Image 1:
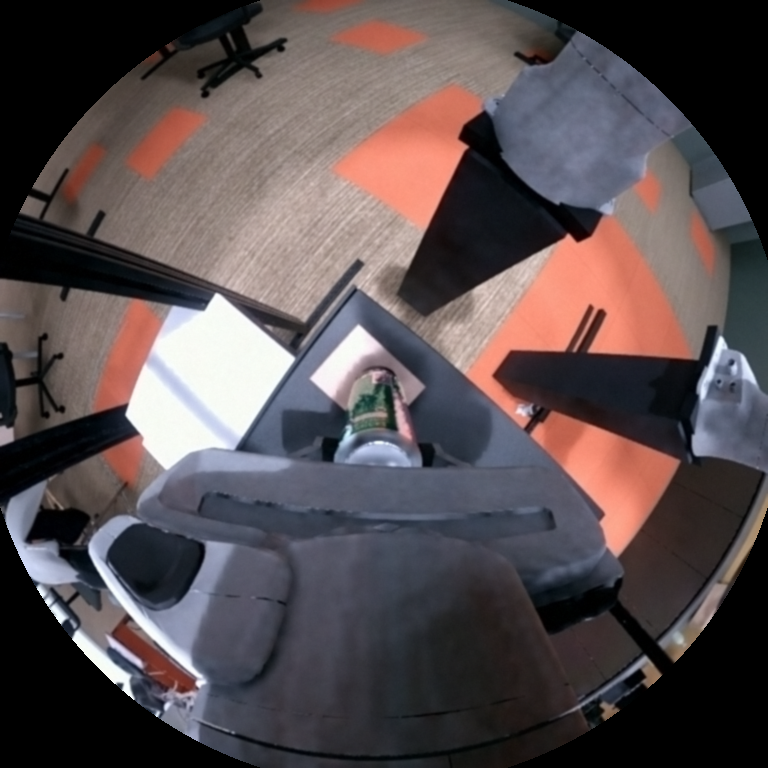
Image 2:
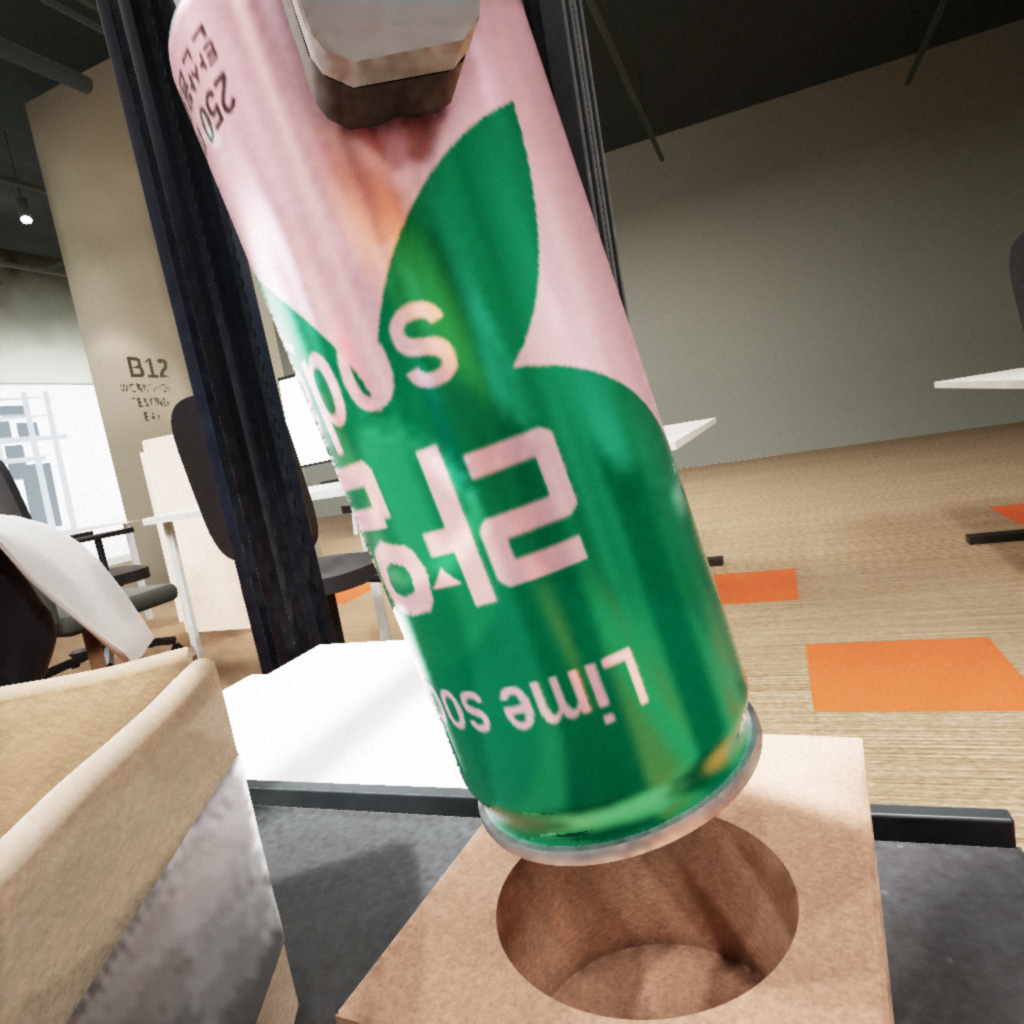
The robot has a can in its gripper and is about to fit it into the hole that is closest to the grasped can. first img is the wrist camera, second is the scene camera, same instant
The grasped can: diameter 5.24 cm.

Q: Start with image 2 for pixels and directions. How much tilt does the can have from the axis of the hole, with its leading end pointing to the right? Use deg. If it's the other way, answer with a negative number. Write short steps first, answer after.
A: Leading end at (616, 761)
50 mm back along its center line: (520, 503)
If it were straight, that would be at (572, 488)
The difference has a component of 53.1 px to the left
At about 5.88 px/mm, that's 53.1 / 5.88 = 9.0 mm
Its rear end leans asin(9.0 / 50) = 10° that way, so its leading end points to the right
Answer: 10
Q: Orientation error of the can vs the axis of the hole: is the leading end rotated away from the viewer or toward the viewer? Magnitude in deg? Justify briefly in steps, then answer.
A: If it were straight, the can would be seen about 62° from end-on
It's seen about 60° from end-on
Its rear end leans 62 - 60 = 2° toward the viewer, so its leading end points away from the viewer
Answer: 2° away
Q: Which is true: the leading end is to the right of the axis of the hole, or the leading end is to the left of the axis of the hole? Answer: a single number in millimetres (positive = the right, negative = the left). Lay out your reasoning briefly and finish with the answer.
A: Leading end at (616, 761), hole at (640, 891)
Gap along the axis ≈ 25.4 mm
Pushed straight in, it lands at (637, 890)
Its miss has a component of 2.9 px to the left
Scale that way ≈ 5.47 px/mm
Offset = 2.9 / 5.47 = 0.5 mm
Answer: -0.5
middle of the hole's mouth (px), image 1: (377, 390)
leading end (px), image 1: (377, 394)
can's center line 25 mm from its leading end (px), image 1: (377, 403)
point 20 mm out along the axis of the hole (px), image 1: (377, 393)
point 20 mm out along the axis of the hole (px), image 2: (624, 790)
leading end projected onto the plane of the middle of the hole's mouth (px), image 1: (377, 390)
